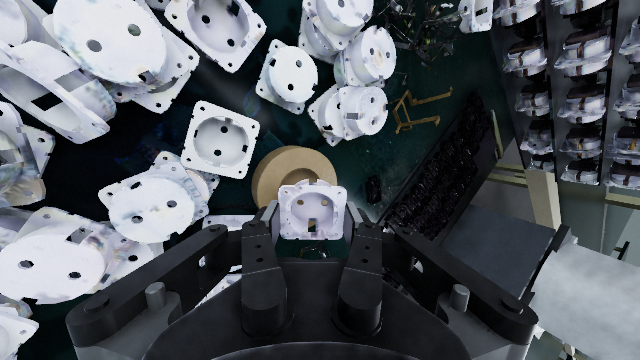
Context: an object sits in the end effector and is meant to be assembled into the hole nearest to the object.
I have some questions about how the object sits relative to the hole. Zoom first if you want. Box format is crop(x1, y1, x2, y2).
crop(230, 140, 340, 250)
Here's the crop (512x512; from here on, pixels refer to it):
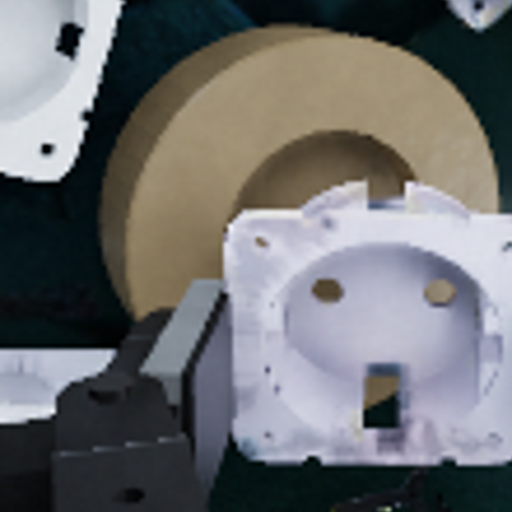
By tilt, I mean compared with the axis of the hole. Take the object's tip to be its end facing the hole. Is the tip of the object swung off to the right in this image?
Yes.
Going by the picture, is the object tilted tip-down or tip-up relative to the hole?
tip-up
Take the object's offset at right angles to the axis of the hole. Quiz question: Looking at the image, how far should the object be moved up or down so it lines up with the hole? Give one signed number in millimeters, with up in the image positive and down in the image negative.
+2.2 mm
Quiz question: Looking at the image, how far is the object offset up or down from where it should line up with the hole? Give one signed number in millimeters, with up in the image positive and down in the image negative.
-2.2 mm
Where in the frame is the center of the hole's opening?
(331, 238)
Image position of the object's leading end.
(383, 288)
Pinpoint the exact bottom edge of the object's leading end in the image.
(384, 387)
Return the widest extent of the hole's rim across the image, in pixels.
220
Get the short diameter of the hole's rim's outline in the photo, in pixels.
193
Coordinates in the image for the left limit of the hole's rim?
(223, 255)
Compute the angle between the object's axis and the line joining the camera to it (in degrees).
30
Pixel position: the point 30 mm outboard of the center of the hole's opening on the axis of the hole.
(402, 286)
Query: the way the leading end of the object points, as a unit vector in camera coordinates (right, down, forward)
[-0.03, -0.41, 0.91]
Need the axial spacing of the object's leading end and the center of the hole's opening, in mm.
23.7
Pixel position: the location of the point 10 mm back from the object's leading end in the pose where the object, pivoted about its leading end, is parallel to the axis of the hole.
(410, 307)
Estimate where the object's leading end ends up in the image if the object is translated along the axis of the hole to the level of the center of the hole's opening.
(329, 249)
